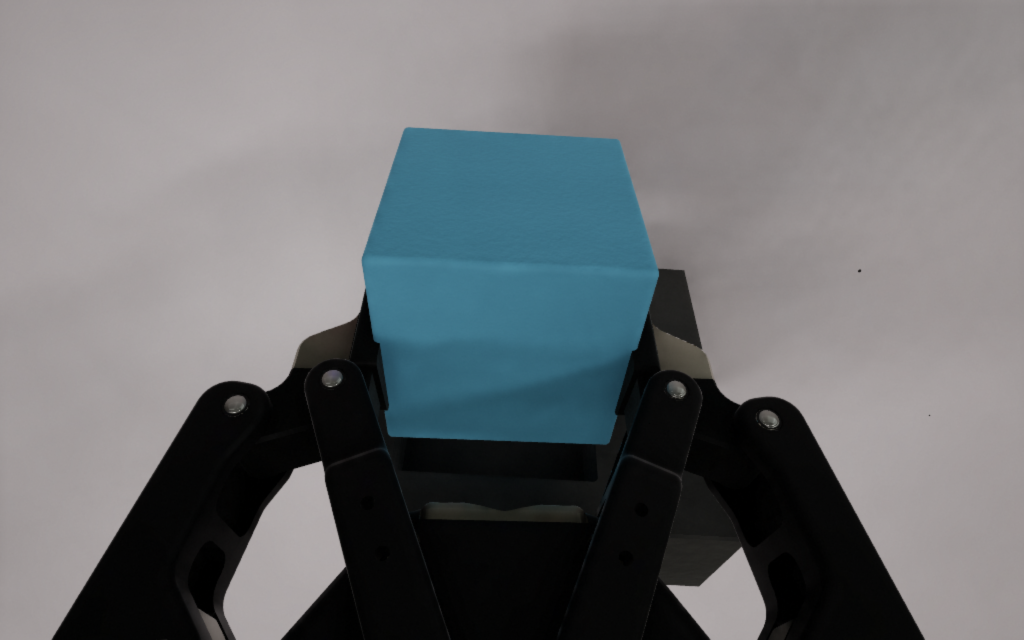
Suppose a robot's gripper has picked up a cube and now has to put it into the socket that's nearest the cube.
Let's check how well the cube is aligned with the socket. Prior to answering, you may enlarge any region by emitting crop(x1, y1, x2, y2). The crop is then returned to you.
crop(220, 150, 690, 620)
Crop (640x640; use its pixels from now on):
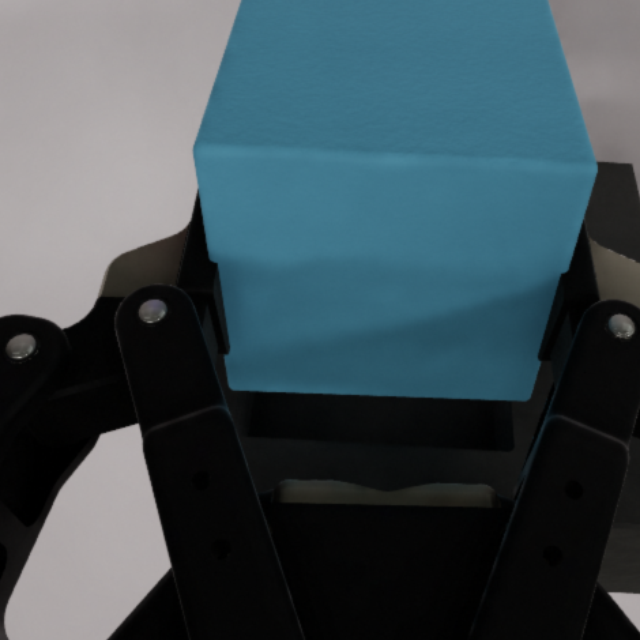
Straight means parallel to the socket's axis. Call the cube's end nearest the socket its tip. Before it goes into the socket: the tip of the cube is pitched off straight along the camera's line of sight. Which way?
Toward the lens
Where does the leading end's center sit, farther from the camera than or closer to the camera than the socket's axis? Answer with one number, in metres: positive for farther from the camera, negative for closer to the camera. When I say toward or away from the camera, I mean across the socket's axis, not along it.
-0.0036
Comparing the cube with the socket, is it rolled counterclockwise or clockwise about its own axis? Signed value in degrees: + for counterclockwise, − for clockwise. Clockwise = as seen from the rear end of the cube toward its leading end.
1
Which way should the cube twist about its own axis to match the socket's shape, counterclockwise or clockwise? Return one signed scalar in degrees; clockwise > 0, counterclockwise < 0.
1
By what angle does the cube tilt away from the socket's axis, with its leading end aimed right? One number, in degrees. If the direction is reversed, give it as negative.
1
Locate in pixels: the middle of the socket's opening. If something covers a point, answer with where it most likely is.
(380, 323)
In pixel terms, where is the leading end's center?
(383, 286)
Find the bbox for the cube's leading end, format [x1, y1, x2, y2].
[227, 193, 530, 404]
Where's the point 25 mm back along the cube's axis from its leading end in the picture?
(388, 203)
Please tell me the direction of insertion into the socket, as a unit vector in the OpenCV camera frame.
[-0.06, 0.64, 0.76]
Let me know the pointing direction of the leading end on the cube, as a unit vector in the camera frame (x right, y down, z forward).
[-0.06, 0.73, 0.68]
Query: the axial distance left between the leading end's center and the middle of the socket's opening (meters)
0.0204
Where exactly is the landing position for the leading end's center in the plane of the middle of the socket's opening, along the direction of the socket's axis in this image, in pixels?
(379, 335)
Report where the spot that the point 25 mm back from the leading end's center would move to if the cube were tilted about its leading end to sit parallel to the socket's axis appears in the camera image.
(388, 213)
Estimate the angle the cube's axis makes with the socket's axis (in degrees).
7
